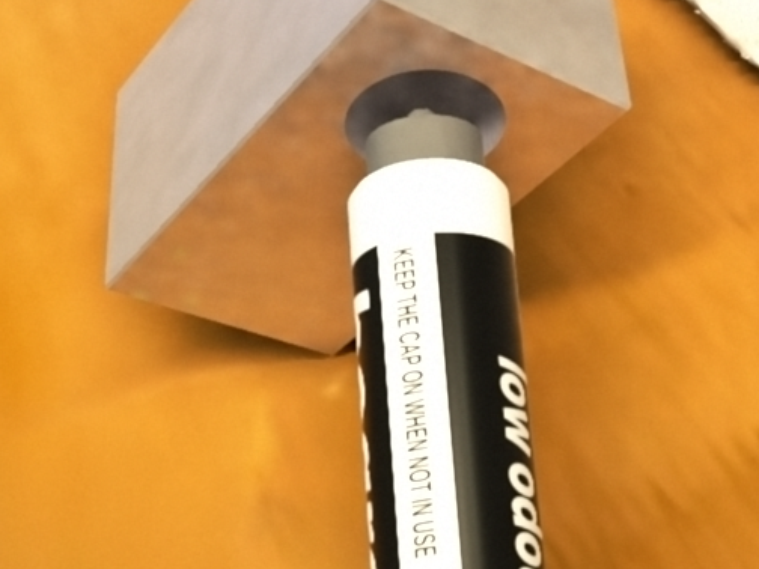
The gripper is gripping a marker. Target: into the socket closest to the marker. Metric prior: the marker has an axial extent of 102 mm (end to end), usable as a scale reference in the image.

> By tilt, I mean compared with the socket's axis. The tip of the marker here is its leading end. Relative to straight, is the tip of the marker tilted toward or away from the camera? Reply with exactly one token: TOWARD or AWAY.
TOWARD

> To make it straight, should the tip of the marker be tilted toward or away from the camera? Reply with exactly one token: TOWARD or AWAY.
AWAY

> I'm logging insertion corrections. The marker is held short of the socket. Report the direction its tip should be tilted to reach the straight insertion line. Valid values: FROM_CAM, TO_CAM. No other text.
FROM_CAM

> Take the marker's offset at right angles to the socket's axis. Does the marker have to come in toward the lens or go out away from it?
out

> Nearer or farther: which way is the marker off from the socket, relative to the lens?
Nearer
